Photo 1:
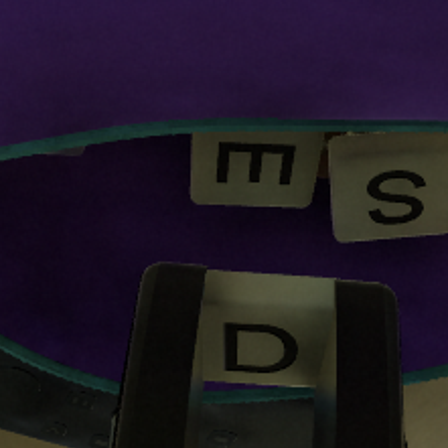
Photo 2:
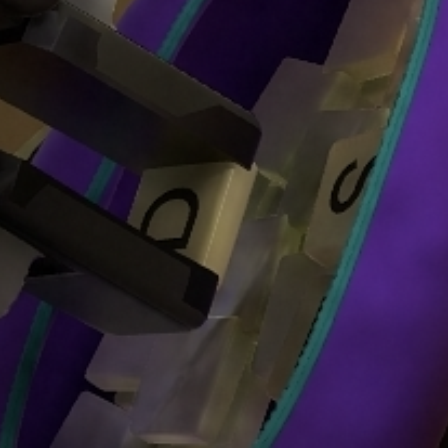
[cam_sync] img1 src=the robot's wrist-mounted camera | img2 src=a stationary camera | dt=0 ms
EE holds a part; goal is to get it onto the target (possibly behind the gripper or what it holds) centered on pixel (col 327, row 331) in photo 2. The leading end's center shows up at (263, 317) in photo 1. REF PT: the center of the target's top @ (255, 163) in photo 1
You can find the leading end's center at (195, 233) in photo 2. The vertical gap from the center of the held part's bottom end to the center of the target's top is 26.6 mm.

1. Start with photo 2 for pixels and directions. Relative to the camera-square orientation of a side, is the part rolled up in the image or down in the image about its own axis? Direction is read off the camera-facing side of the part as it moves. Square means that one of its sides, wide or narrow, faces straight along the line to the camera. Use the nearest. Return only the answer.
Up
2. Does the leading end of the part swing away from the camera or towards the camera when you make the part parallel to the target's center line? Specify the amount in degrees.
Towards, 4°
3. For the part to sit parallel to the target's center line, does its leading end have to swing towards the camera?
Yes
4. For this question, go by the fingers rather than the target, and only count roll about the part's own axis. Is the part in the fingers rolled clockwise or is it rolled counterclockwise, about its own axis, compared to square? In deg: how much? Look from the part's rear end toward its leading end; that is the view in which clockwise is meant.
Counterclockwise, 1°
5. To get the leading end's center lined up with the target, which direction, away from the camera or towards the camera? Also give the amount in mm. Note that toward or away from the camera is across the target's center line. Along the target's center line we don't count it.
Away, 1.3 mm
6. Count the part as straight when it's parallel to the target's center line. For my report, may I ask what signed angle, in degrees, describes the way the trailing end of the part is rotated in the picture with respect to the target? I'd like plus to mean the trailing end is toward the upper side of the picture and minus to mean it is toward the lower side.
-4°
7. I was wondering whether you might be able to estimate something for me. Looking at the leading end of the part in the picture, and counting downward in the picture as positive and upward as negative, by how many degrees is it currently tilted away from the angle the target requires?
-4°
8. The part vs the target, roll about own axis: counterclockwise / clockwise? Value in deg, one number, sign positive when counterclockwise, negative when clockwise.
2
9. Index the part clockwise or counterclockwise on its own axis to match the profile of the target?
Clockwise
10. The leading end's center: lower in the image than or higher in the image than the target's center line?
Higher
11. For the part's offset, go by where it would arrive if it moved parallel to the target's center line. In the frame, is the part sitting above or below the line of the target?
Above
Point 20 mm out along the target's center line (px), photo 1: (260, 268)
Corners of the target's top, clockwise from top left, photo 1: (192, 110), (329, 116), (311, 211), (189, 207)
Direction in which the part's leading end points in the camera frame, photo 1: [0.04, -0.82, 0.57]
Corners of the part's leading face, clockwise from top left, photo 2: (170, 173), (262, 162), (220, 296), (128, 303)
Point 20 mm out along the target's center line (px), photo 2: (222, 260)
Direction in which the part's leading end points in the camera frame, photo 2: [0.66, 0.46, 0.60]
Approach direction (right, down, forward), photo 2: [0.66, 0.52, 0.54]
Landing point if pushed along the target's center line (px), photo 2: (335, 329)
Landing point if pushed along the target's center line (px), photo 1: (257, 171)
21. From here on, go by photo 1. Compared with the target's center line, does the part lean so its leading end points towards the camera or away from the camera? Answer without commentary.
Towards
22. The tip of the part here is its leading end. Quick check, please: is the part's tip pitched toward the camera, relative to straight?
Yes
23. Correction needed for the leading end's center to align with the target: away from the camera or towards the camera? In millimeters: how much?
Towards, 1.6 mm
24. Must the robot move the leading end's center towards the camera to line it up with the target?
Yes
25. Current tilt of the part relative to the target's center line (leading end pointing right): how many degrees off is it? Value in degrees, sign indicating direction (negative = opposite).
5
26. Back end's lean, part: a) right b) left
b
